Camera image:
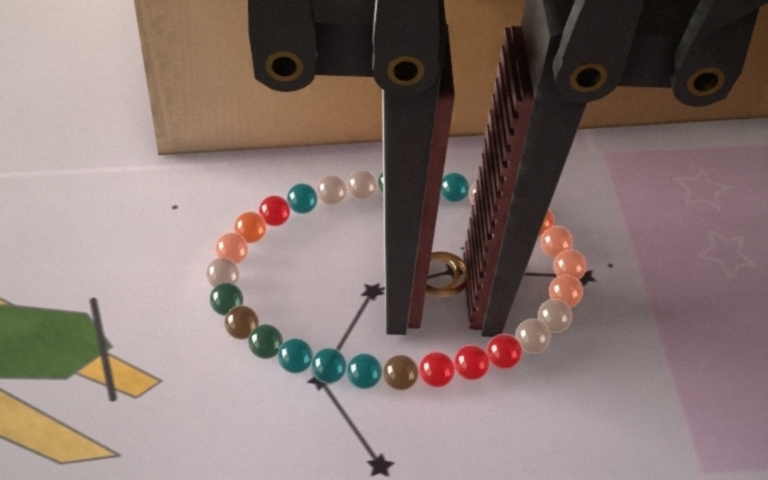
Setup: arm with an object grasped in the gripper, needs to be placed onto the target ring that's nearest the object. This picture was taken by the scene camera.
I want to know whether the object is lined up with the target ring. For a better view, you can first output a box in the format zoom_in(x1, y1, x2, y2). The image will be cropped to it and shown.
zoom_in(370, 220, 480, 330)
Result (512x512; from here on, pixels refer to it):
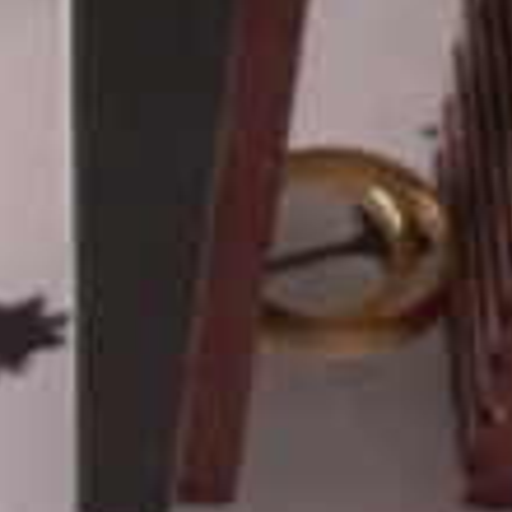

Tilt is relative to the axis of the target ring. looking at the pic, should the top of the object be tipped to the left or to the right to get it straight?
left

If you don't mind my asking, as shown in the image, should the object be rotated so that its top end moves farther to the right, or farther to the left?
Its top end should move 4° farther to the left.

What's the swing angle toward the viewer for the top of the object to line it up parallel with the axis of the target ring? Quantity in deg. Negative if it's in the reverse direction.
0

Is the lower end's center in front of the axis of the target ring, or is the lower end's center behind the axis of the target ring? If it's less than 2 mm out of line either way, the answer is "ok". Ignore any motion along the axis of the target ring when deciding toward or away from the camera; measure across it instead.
In front

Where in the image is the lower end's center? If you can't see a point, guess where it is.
[341, 264]

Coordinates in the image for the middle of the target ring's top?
[290, 232]

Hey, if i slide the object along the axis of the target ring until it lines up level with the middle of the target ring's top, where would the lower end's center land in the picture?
[340, 283]

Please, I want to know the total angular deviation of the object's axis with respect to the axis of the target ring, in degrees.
4
